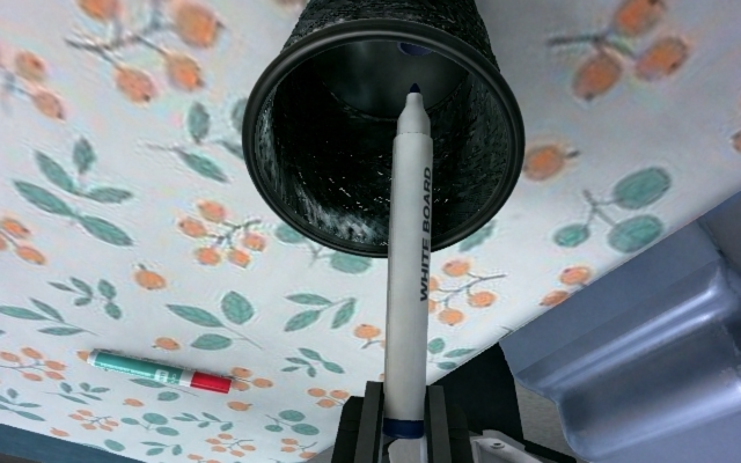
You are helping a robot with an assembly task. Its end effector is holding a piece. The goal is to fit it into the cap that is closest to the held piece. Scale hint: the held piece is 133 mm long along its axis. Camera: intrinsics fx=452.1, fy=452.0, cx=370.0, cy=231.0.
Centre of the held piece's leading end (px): [415, 84]
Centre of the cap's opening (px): [416, 44]
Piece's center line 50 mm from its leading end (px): [411, 198]
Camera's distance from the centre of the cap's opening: 20.2 cm
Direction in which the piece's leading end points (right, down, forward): [0.06, -0.96, 0.28]
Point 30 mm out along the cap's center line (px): [414, 111]
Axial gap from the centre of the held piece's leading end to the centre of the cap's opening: 16.4 mm
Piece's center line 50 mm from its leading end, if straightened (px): [411, 201]
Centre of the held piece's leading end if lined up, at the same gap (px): [415, 80]
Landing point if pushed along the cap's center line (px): [416, 48]

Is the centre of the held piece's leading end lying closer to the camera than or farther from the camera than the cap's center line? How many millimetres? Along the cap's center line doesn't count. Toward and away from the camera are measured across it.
Farther, 2.8 mm

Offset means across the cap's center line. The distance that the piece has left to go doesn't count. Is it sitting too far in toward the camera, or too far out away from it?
Too far out away from it

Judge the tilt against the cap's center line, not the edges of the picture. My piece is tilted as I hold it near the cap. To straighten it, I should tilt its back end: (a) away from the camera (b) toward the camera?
a

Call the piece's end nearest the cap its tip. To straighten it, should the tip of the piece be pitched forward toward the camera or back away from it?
The tip should be pitched forward toward the camera.
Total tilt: 3°
